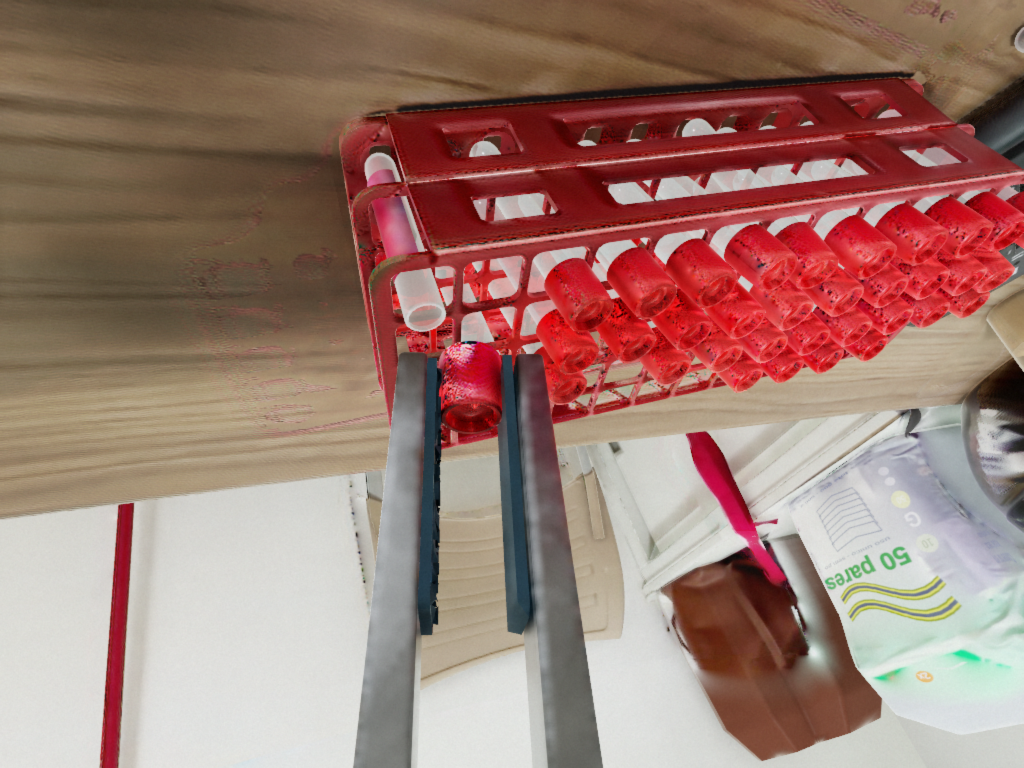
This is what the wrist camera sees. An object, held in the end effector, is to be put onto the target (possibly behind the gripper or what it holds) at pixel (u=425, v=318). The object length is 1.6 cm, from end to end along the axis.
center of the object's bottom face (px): (470, 360)
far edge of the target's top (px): (430, 331)
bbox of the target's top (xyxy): [404, 302, 446, 332]
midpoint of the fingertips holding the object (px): (470, 381)
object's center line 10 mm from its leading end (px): (470, 394)
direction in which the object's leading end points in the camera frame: [-0.06, -0.80, 0.60]
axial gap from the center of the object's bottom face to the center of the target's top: 24.3 mm
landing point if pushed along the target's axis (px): (445, 288)
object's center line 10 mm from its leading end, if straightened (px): (481, 394)
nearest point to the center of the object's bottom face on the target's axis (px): (447, 389)
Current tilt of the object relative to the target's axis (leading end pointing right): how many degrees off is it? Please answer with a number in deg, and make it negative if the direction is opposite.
14
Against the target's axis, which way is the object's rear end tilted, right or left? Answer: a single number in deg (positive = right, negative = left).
-14
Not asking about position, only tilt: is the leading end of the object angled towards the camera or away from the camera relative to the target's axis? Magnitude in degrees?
away, 4°
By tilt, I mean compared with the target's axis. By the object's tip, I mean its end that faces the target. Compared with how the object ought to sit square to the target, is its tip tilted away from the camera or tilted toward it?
Away from the camera
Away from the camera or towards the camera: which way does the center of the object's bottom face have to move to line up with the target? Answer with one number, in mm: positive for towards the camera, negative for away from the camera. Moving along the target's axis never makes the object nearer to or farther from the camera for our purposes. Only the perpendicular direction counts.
-8.6
